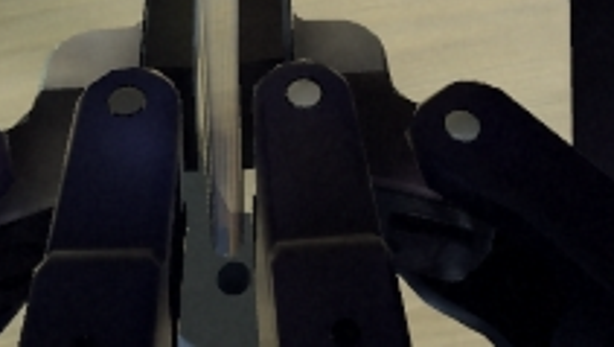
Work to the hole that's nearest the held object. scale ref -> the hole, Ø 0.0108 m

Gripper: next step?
Tilt the held object's back end 14° farther from the camera, pivoting on its leading end. Shift the held object 1.6 mm right and 3.8 mm farther from the camera. Then slide it straight in.
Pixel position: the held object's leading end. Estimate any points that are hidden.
(227, 240)
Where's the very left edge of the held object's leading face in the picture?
(211, 242)
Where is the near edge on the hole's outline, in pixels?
(234, 295)
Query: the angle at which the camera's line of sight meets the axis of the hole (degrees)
28
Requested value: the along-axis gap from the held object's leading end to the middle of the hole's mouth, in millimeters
28.4
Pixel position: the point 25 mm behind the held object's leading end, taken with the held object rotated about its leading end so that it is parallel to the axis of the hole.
(226, 191)
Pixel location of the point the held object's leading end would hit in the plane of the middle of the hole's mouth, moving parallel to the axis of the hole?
(229, 290)
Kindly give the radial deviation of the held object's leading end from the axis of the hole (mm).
4.1
